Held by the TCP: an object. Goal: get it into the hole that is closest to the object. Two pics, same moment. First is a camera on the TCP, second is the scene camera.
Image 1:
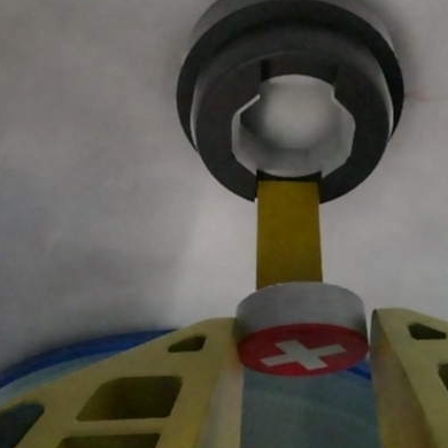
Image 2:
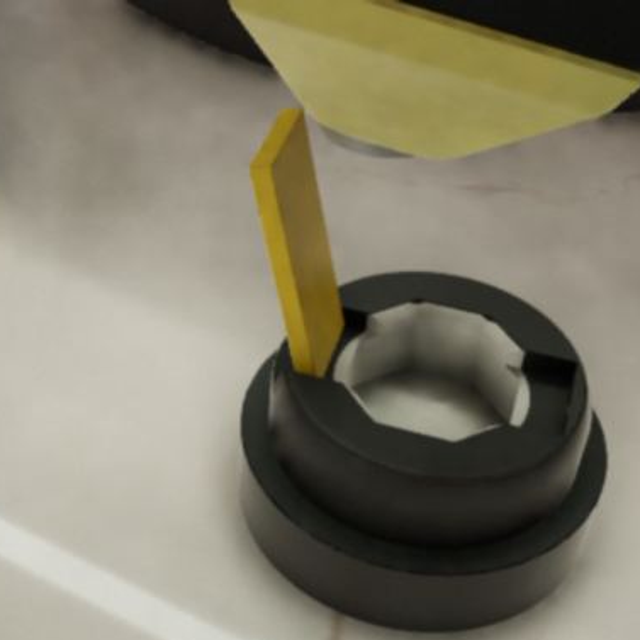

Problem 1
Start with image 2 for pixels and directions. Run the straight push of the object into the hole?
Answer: Not yet. Tilt the object's back end 13 degrees right, pivoting on its leading end. Move the object 9.8 mm right and 0.7 mm towards the camera. Then slide it straight in.
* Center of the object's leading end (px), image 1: (300, 309)
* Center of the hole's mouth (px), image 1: (293, 131)
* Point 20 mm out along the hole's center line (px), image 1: (297, 194)
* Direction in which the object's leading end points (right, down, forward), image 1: [-0.04, -0.80, 0.59]
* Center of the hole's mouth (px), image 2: (448, 368)
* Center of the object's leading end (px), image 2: (412, 108)
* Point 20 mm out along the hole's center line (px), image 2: (471, 252)
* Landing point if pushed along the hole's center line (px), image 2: (377, 353)
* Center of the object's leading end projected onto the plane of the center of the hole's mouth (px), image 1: (291, 167)
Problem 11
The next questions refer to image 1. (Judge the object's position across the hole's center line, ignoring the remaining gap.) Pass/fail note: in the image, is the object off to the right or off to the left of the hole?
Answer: Off to the left
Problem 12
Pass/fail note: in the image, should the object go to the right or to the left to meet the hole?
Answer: To the right
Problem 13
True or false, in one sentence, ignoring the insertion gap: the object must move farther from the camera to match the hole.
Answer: False, it must not move farther from the camera.
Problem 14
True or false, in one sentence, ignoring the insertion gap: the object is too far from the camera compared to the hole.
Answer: True, it is too far from the camera.
